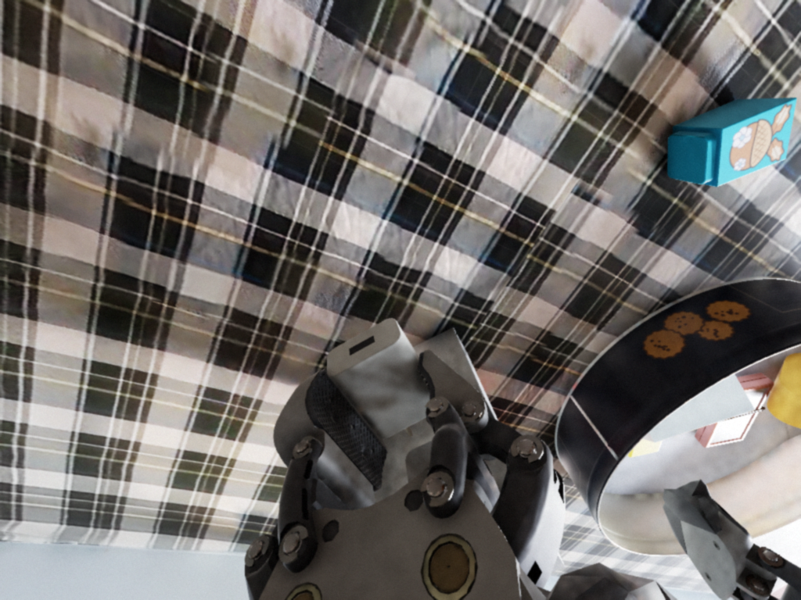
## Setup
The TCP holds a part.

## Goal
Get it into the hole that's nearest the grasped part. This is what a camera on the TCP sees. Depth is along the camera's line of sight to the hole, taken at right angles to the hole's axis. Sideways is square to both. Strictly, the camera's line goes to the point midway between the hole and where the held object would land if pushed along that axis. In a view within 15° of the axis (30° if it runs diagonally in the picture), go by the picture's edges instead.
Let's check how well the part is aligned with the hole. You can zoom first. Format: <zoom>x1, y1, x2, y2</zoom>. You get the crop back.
<zoom>260, 290, 520, 550</zoom>
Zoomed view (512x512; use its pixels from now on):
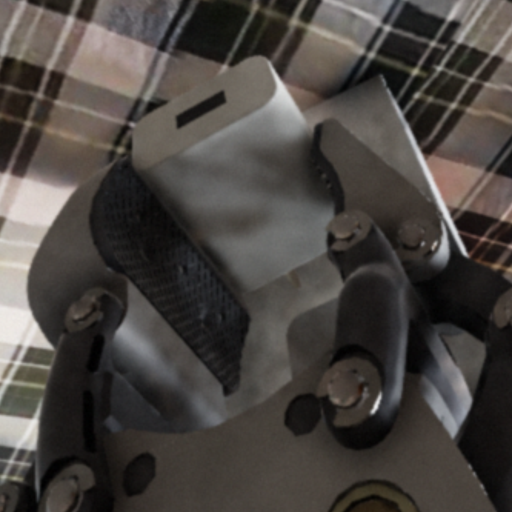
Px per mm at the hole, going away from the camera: 3.4
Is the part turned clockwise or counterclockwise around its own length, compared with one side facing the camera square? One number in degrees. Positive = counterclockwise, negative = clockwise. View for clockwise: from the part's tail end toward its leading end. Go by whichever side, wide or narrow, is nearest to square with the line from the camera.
-14
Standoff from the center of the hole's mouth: 3 mm
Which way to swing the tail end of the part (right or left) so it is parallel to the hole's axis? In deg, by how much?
Left, 1 deg
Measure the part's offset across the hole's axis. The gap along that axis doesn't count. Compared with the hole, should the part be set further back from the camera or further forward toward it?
Further forward
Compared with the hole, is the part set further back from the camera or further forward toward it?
Further back
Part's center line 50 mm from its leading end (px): [229, 149]
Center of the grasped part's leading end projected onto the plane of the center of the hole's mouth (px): [322, 278]
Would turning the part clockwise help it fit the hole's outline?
Yes.
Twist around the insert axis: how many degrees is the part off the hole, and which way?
5°, counterclockwise
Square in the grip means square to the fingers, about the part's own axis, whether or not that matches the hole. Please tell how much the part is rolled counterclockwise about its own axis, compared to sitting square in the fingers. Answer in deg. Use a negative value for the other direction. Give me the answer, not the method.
7
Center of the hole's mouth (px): [357, 329]
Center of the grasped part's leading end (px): [317, 271]
